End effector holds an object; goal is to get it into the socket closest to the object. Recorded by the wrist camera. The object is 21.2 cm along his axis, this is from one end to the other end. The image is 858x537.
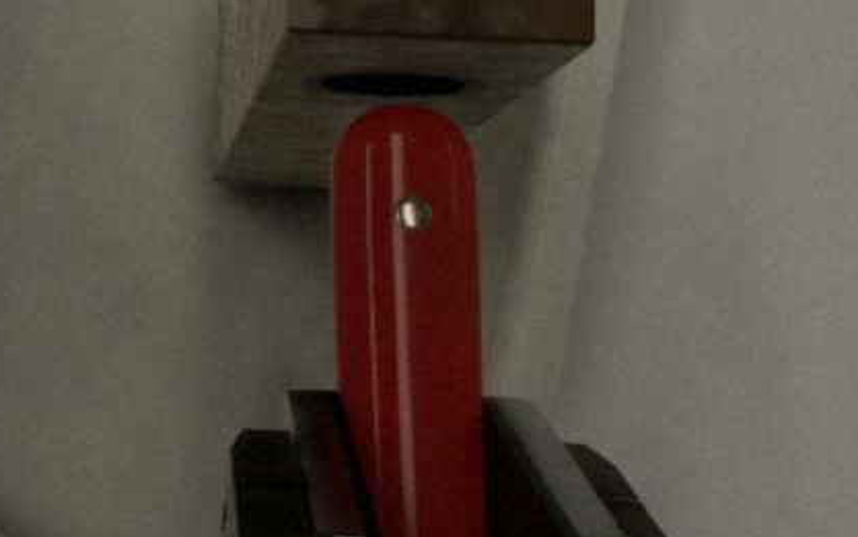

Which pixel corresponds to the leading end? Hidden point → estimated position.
[400, 106]
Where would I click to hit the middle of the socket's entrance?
[392, 84]
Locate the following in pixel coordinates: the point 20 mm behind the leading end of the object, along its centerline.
[405, 261]
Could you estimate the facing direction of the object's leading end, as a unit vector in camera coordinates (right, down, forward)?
[0.04, -0.95, 0.31]
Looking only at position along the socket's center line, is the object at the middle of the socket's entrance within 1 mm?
no
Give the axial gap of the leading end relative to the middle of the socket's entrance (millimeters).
4.6
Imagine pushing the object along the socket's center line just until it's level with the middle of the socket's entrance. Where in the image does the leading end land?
[401, 70]
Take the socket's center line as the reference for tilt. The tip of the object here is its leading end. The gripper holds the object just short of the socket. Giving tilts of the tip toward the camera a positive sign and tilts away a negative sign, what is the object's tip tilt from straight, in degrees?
-9°
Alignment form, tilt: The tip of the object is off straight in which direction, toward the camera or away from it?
The tip is off straight by 9° away from the camera.
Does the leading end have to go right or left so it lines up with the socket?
left
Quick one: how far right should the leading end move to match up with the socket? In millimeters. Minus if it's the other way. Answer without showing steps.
-1.1
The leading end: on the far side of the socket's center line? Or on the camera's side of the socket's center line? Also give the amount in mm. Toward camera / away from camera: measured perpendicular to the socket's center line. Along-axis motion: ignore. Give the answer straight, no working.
8.0 mm to the camera's side
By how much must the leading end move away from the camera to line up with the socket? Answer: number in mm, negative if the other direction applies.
8.0
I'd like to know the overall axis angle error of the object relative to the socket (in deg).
10
